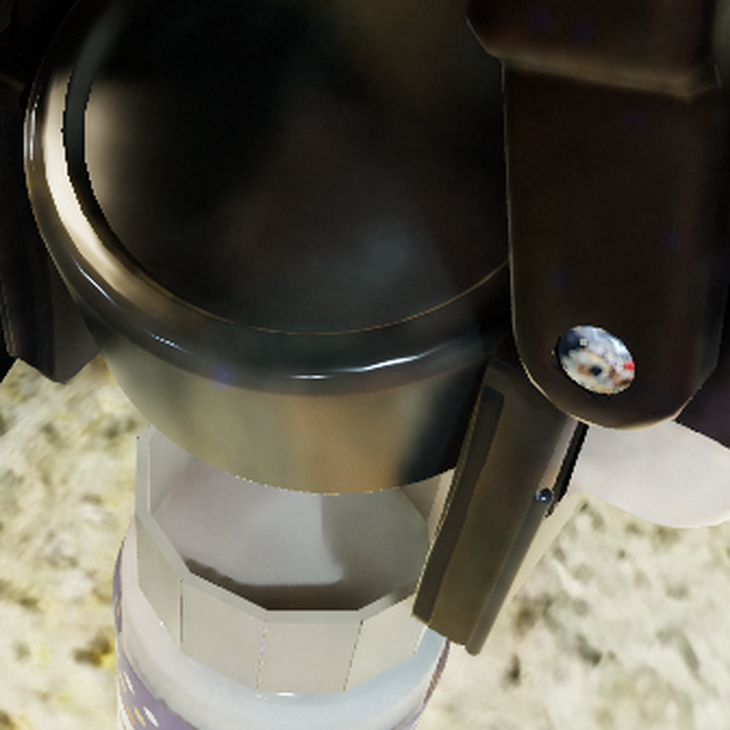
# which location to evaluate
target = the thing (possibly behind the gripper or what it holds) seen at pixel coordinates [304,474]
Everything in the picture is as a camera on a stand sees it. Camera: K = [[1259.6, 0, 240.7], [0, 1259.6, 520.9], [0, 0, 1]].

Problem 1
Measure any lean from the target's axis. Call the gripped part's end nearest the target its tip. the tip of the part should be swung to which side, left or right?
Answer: left
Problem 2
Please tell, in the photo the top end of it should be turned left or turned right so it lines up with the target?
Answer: right
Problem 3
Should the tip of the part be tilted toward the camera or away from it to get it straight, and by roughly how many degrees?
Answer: Toward the camera, 13°
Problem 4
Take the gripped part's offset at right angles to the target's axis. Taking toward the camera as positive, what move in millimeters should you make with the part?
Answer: -2.8 mm
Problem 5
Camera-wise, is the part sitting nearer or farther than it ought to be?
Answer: nearer
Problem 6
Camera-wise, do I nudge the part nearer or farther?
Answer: farther
